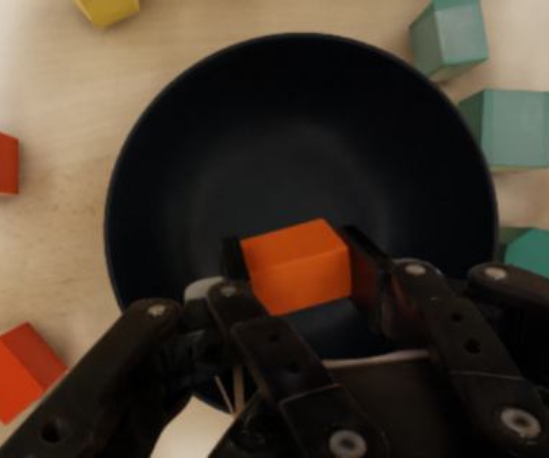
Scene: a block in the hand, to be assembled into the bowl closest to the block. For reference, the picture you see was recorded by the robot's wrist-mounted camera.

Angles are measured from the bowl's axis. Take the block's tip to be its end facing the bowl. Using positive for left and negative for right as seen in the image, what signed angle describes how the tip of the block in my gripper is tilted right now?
6°

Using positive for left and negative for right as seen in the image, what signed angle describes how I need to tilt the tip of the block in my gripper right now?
-6°

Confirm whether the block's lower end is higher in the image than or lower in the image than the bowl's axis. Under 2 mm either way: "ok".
Lower

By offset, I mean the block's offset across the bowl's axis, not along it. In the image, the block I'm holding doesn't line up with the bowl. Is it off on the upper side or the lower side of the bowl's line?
lower

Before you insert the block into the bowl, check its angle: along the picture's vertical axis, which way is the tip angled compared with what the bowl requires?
Up

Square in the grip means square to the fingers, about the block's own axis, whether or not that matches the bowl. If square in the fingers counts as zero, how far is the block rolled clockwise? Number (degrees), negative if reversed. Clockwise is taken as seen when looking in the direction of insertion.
-11

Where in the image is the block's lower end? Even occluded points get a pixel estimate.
(280, 252)

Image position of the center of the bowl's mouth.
(301, 232)

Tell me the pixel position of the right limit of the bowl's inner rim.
(495, 232)

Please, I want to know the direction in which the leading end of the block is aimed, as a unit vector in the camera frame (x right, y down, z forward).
[-0.10, -0.33, 0.94]

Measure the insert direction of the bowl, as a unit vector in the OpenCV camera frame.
[0.00, -0.02, 1.00]

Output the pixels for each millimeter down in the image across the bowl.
2.3

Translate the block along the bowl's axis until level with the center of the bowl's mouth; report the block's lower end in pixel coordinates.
(275, 249)
